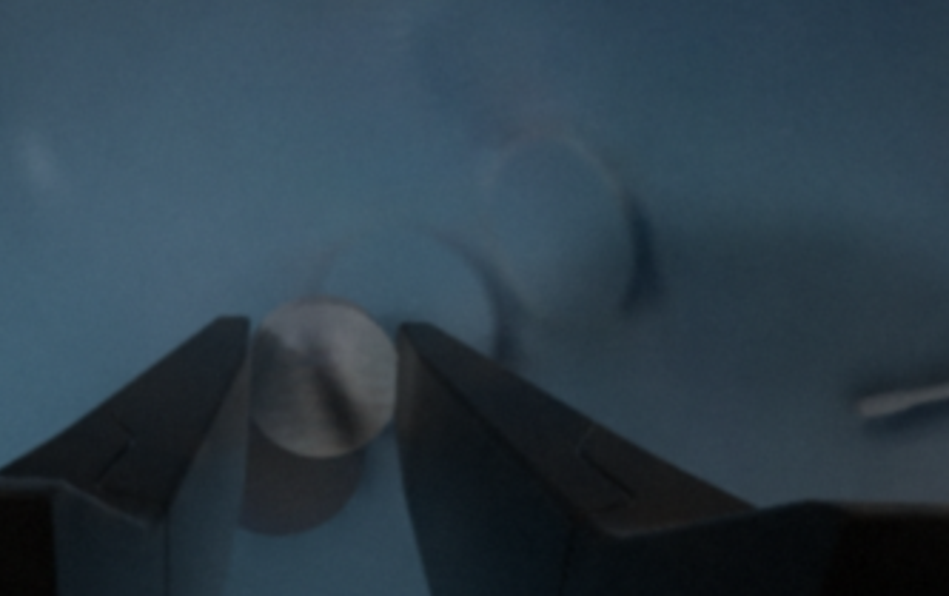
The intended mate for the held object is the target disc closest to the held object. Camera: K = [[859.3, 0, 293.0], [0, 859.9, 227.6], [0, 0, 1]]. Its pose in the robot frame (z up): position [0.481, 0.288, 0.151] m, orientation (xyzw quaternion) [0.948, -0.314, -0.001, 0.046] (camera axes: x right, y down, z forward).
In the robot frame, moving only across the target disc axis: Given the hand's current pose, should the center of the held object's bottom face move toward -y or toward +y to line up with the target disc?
-y
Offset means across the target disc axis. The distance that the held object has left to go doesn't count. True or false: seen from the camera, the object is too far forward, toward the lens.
True
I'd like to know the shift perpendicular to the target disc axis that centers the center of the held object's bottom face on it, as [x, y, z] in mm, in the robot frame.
[-17.3, -14.7, 0.0]
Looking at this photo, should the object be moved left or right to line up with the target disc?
It should be moved left.
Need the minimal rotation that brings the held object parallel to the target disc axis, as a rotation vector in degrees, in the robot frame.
[-2, 1, 0]
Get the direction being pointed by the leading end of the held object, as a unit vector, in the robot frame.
[0.01, 0.03, -1.00]
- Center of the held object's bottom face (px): (319, 368)
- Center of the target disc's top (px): (278, 451)
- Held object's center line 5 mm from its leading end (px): (322, 379)
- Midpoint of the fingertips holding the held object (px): (310, 358)
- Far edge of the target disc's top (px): (287, 536)
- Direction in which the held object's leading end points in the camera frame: [-0.04, -0.12, 0.99]
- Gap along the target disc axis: 30 mm
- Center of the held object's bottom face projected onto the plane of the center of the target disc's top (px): (309, 323)
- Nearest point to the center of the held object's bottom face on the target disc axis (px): (281, 529)
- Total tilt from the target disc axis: 2°
